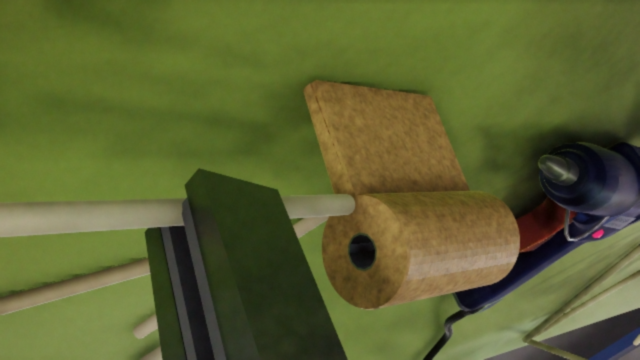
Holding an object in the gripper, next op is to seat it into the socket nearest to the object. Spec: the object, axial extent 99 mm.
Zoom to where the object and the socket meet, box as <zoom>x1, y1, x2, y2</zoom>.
<zoom>230, 80, 440, 290</zoom>
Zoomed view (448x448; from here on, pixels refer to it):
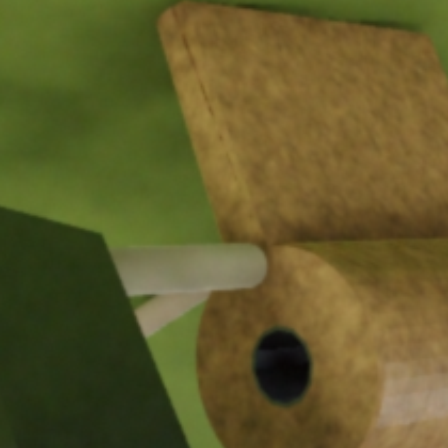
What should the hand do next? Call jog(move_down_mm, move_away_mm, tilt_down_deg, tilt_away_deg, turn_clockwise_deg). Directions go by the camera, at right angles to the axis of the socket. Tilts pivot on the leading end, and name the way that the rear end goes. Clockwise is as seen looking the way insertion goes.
jog(9.8, -1.1, 0, 6, 0)
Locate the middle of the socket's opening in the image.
(281, 366)
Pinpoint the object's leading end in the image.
(252, 265)
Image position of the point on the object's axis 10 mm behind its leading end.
(187, 268)
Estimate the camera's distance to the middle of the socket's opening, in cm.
14.0 cm
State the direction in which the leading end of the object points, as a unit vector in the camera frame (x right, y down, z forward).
[0.62, 0.00, 0.78]
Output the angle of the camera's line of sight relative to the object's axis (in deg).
36
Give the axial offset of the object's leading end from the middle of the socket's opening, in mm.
1.7
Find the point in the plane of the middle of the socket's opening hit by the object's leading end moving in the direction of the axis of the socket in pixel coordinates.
(264, 264)
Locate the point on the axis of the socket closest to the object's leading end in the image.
(269, 368)
